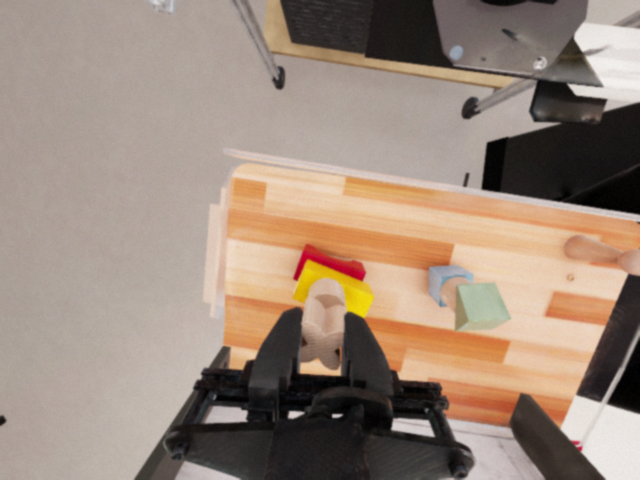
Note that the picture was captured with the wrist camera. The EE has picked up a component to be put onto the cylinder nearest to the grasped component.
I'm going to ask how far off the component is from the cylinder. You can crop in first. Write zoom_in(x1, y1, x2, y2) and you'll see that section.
zoom_in(280, 240, 400, 360)
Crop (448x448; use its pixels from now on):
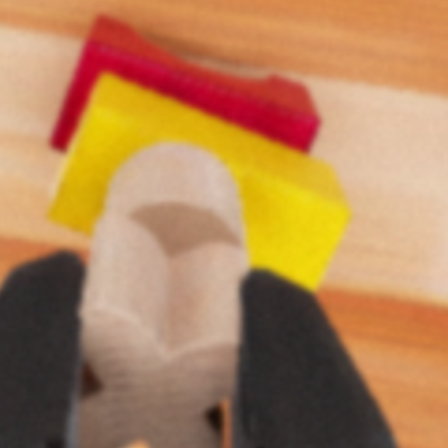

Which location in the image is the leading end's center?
(157, 296)

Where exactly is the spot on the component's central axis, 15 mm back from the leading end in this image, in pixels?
(154, 355)

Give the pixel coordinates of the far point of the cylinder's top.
(168, 342)

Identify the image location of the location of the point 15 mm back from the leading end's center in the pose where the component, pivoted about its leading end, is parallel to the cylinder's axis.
(154, 347)

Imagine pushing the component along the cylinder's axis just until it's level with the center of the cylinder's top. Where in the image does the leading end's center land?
(160, 241)

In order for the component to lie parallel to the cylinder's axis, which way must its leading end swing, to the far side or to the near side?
Far side

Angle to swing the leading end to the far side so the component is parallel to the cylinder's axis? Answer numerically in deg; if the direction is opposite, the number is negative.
5

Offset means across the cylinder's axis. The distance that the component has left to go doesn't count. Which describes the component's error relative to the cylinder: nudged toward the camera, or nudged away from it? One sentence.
It's nudged toward the camera.

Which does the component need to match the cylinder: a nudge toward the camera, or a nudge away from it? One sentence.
It needs a nudge away from the camera.

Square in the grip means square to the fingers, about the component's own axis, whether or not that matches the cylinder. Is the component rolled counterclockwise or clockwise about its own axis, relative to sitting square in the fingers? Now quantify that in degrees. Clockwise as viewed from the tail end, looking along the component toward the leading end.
10° clockwise

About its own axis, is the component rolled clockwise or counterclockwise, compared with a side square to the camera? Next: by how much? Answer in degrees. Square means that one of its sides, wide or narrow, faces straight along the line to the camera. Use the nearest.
11° clockwise

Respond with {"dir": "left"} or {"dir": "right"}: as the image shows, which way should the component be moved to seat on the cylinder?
{"dir": "right"}
